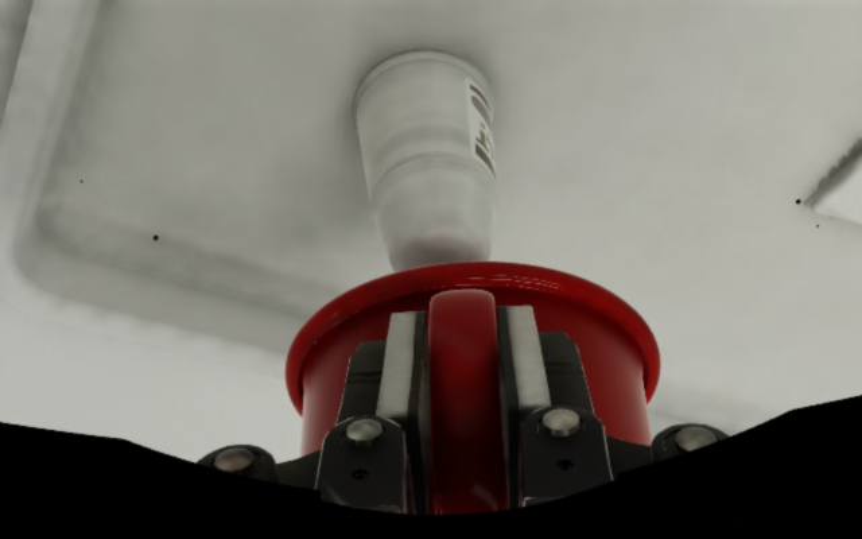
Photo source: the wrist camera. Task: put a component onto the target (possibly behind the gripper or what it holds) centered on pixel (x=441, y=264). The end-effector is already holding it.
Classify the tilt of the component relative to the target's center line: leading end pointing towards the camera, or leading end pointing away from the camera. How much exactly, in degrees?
Towards, 6 degrees
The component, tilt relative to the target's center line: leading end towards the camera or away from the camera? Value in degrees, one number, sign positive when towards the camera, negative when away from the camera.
6
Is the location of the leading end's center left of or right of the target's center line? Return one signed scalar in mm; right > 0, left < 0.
4.6
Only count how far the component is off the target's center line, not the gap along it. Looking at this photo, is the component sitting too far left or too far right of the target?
It's sitting too far right.
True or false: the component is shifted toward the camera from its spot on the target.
False
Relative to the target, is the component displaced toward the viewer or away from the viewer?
Away from the viewer
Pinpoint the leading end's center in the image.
x=471, y=371
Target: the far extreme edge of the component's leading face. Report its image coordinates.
x=481, y=458
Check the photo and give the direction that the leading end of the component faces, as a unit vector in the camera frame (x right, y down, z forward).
[-0.01, -0.78, 0.63]
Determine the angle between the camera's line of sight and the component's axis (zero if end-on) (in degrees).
57 degrees
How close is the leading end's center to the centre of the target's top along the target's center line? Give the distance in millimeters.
35.1 mm
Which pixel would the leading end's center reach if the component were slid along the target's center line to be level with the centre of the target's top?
x=459, y=272
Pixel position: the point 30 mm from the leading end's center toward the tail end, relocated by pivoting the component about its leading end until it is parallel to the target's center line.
x=483, y=472
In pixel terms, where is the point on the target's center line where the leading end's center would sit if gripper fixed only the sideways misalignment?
x=451, y=363
